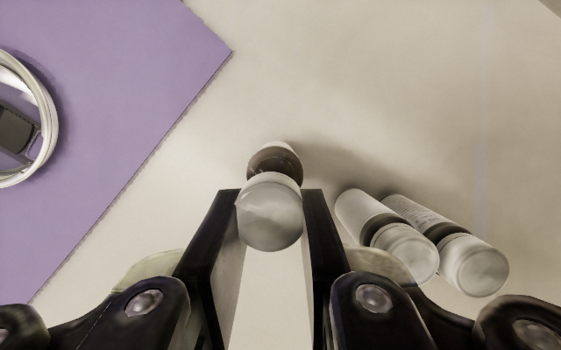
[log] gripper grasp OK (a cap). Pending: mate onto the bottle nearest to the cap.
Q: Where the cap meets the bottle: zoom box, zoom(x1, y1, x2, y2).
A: zoom(190, 130, 310, 250)
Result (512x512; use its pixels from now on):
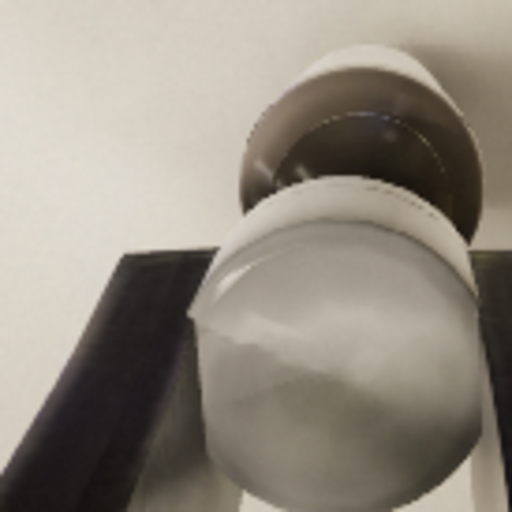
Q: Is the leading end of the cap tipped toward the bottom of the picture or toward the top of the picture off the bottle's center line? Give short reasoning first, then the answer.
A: Leading end at [345, 310]
10 mm back along its center line: [339, 359]
If it were straight, that would be at [340, 352]
The difference has a component of 6.4 px toward the bottom of the picture
At about 14.11 px/mm, that's 6.4 / 14.11 = 0.5 mm
Its rear end leans asin(0.5 / 10) = 3° that way, so its leading end points toward the top of the picture
Final answer: up
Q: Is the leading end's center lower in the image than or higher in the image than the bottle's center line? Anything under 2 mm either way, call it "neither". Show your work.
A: Leading end at [345, 310], bottle at [360, 209]
Gap along the axis ≈ 12.4 mm
Pushed straight on, it lands at [349, 271]
Its miss has a component of 61.8 px toward the bottom of the picture
Scale that way ≈ 11.05 px/mm
Offset = 61.8 / 11.05 = 5.6 mm
Final answer: lower
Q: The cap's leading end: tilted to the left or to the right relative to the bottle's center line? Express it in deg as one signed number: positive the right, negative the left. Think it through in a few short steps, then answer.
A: Leading end at [345, 310]
10 mm back along its center line: [339, 359]
If it were straight, that would be at [340, 352]
The difference has a component of 1.9 px to the left
At about 14.73 px/mm, that's 1.9 / 14.73 = 0.1 mm
Its rear end leans asin(0.1 / 10) = 1° that way, so its leading end points to the right
Final answer: 1
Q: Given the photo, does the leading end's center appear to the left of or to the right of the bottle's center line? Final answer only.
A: left
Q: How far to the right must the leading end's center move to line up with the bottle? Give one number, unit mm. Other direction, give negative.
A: 1.0
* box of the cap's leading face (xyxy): [207, 176, 482, 438]
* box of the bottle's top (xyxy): [269, 118, 451, 297]
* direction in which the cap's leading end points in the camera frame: [0.01, -0.22, 0.98]
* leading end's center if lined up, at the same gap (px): [357, 240]
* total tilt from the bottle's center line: 3°
